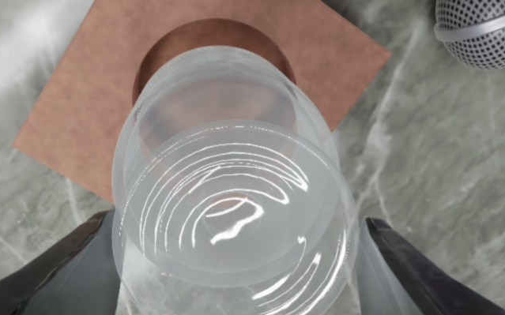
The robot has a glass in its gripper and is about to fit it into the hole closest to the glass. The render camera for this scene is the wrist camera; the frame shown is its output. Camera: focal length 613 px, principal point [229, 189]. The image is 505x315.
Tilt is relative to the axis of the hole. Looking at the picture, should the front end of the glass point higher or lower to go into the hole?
higher
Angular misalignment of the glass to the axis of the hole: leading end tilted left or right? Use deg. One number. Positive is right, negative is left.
0
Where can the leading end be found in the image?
[218, 132]
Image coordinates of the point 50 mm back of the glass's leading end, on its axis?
[224, 165]
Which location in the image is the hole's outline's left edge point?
[132, 104]
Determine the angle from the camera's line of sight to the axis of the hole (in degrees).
14°
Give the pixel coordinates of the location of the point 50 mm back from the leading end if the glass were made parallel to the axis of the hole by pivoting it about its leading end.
[223, 176]
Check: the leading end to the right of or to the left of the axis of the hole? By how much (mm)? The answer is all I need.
0 mm
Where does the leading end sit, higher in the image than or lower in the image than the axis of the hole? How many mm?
Lower, 5 mm
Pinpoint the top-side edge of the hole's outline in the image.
[214, 18]
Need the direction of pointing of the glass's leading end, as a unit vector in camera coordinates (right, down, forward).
[-0.05, -0.30, 0.95]
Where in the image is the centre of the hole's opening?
[215, 103]
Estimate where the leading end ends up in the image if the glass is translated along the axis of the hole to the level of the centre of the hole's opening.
[216, 115]
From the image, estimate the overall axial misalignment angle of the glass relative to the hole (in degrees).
4°
